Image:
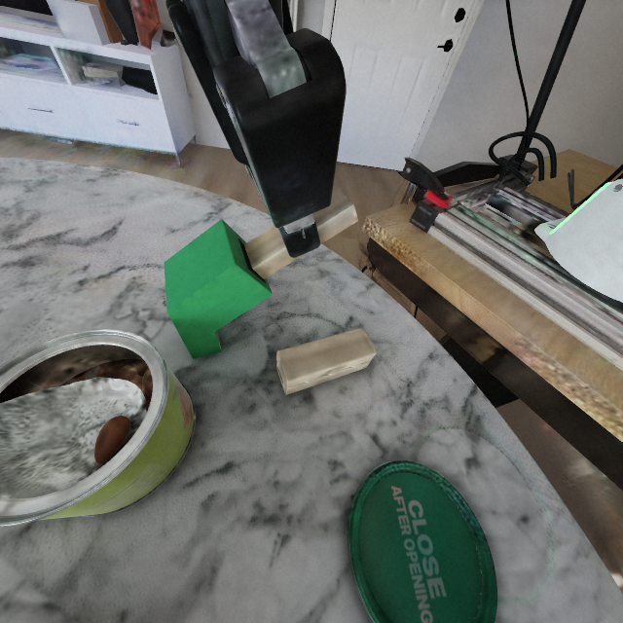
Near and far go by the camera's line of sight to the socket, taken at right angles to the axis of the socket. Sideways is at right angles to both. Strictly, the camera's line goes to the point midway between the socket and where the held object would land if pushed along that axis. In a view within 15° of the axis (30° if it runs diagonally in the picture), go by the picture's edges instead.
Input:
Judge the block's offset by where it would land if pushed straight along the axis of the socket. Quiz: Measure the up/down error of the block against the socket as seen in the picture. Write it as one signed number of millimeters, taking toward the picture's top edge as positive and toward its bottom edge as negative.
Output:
-1.5 mm
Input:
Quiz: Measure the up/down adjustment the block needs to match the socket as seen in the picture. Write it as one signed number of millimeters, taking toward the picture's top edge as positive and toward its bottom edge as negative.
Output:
+1.5 mm
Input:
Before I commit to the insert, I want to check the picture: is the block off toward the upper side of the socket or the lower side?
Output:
It's off toward the lower side in the picture.
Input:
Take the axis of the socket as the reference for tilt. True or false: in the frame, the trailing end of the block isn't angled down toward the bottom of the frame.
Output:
False
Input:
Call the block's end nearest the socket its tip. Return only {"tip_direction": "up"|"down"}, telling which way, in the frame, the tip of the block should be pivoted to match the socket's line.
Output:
{"tip_direction": "down"}
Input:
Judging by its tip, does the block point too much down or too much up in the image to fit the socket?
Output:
up
